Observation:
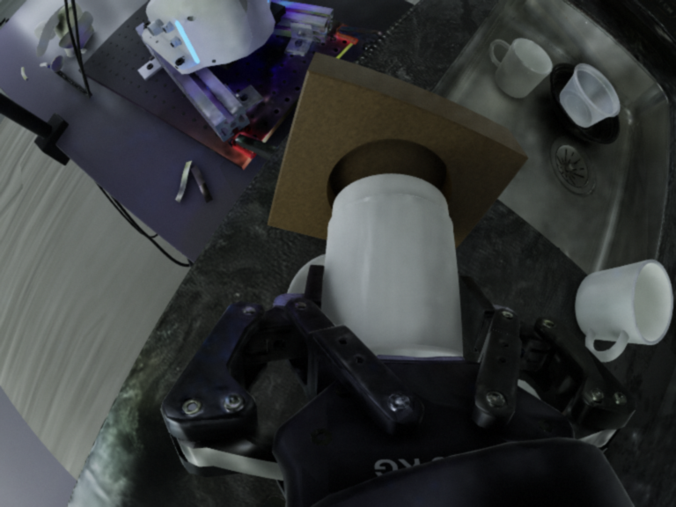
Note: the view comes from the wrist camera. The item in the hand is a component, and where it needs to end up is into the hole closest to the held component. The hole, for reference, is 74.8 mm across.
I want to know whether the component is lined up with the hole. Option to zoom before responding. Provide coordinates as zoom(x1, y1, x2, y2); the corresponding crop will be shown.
zoom(240, 70, 580, 410)
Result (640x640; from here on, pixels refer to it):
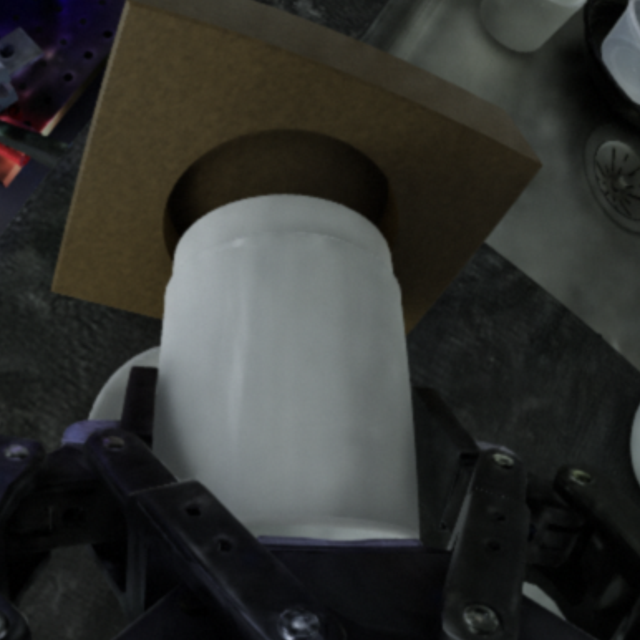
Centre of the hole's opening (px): (281, 232)
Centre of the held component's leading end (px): (282, 263)
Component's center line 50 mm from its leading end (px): (283, 416)
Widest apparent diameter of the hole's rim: 236 px
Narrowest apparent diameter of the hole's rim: 184 px
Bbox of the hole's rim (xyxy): [162, 129, 398, 314]
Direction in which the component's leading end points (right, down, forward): [0.07, -0.88, 0.47]
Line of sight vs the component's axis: 54°
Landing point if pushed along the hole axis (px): (280, 242)
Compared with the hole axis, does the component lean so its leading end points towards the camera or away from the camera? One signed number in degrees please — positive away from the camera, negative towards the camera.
-12
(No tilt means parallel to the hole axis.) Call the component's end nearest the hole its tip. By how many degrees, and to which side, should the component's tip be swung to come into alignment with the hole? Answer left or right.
4 degrees, left
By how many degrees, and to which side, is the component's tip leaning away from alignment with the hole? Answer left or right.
4 degrees, right
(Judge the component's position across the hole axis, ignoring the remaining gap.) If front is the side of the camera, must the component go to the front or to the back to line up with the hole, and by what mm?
To the front, 4 mm.
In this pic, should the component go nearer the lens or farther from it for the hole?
Nearer
